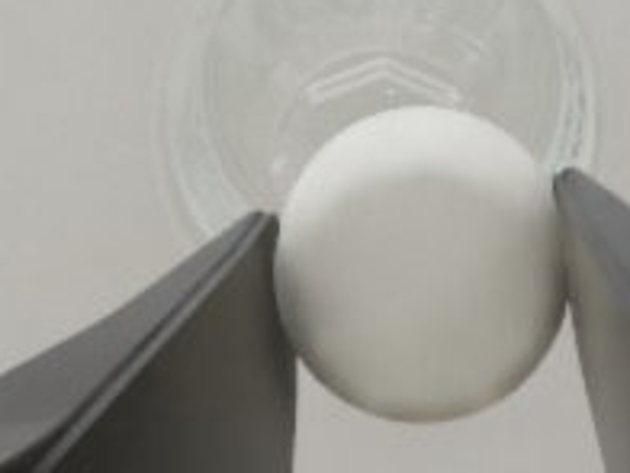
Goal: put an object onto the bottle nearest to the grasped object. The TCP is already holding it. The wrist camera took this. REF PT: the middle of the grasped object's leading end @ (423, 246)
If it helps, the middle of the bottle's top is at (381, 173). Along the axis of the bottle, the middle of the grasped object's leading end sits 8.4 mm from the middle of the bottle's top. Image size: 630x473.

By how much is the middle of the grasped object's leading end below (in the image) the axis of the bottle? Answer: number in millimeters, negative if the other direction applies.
6

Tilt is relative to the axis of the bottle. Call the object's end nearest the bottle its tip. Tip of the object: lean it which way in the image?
Left

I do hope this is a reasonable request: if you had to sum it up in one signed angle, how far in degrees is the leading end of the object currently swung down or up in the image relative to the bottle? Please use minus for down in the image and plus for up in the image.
+5°
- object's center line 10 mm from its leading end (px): (421, 279)
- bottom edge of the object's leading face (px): (423, 383)
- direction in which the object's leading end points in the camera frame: [0.02, -0.10, 0.99]
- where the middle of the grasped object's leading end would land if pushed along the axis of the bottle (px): (421, 228)
